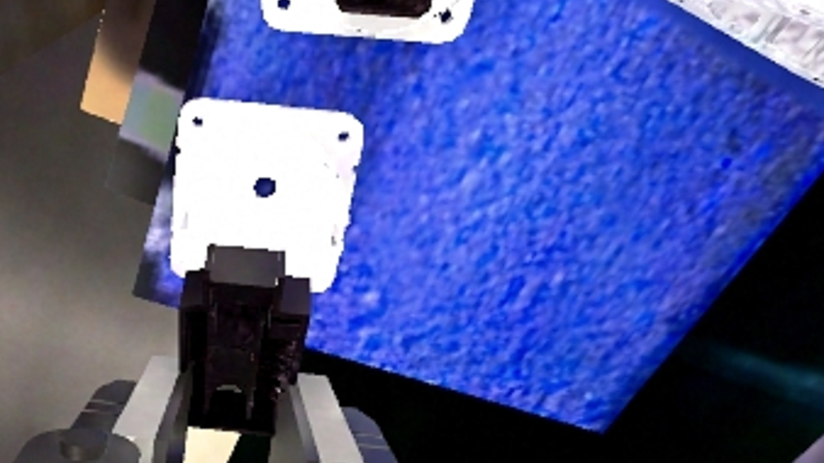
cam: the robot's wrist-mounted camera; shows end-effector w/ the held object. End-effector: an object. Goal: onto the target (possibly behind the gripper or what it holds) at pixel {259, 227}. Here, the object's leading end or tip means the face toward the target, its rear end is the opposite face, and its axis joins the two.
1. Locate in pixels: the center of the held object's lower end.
(241, 331)
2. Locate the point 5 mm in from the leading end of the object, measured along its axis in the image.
(239, 355)
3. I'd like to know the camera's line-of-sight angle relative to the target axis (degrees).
23 deg
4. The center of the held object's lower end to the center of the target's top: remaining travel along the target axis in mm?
61.3 mm
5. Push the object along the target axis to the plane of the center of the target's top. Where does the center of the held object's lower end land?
(251, 191)
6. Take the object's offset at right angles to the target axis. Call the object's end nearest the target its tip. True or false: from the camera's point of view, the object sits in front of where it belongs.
True
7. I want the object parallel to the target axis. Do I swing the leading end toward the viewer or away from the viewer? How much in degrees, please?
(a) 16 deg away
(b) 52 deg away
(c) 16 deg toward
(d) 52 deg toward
a
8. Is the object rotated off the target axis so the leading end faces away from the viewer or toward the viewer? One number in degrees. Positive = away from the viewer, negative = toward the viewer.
-16
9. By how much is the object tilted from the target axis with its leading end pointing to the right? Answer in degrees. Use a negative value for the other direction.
2
